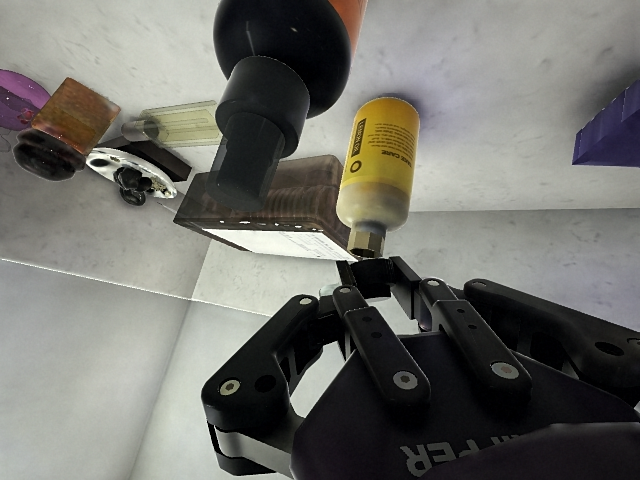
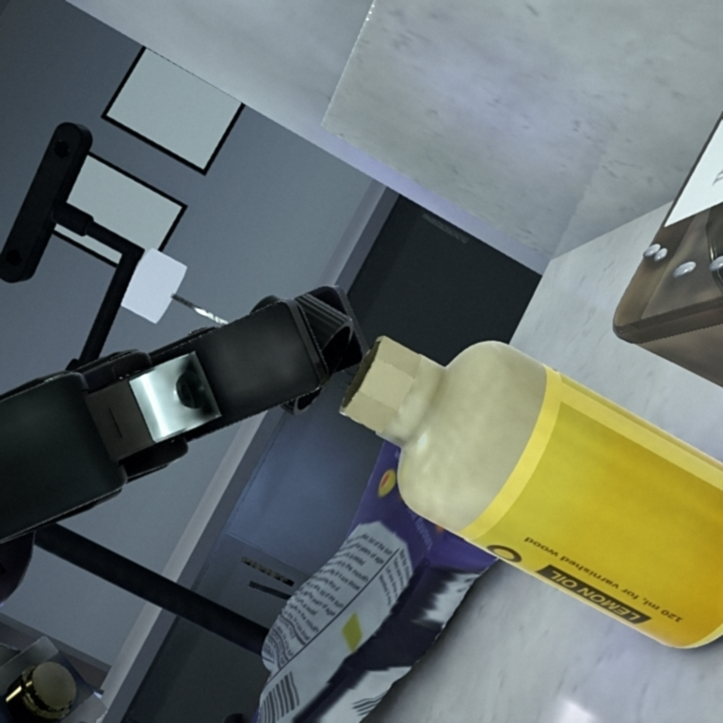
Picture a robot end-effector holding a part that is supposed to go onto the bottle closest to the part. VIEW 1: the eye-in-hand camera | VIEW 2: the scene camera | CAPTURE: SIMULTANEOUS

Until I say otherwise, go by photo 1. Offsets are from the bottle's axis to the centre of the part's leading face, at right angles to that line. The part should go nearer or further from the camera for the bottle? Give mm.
Further, 3.7 mm.
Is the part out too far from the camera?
No
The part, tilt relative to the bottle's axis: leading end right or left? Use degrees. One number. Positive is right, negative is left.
-17.6
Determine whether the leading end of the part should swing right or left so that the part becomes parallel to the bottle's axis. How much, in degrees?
Right, 17.6 degrees
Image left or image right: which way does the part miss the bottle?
Image right
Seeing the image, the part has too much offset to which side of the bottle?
The right
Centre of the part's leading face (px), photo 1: (368, 265)
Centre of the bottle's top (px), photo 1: (364, 253)
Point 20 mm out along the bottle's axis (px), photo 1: (359, 285)
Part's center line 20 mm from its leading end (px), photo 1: (374, 299)
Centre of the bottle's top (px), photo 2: (360, 374)
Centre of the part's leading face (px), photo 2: (324, 368)
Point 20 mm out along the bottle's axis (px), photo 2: (287, 334)
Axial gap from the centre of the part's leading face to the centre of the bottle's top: 8.0 mm
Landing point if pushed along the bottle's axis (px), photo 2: (353, 383)
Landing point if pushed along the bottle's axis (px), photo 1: (370, 252)
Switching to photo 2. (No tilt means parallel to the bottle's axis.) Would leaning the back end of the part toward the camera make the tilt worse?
No
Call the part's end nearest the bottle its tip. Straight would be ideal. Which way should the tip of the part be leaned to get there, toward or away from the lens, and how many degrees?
Away from the lens, 17.5°
